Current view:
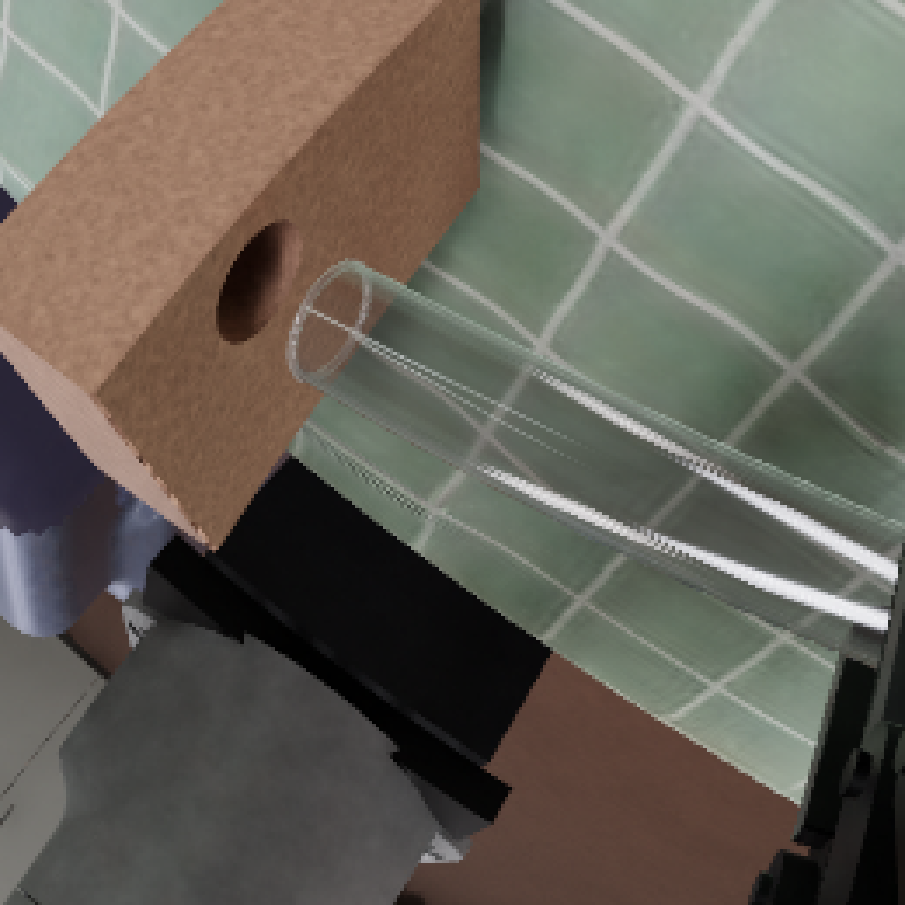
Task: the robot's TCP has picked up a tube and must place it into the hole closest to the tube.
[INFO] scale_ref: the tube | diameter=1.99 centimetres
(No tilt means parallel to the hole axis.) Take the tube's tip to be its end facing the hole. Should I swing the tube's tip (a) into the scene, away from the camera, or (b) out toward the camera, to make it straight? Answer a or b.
b
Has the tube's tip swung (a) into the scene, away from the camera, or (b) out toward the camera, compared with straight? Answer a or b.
a
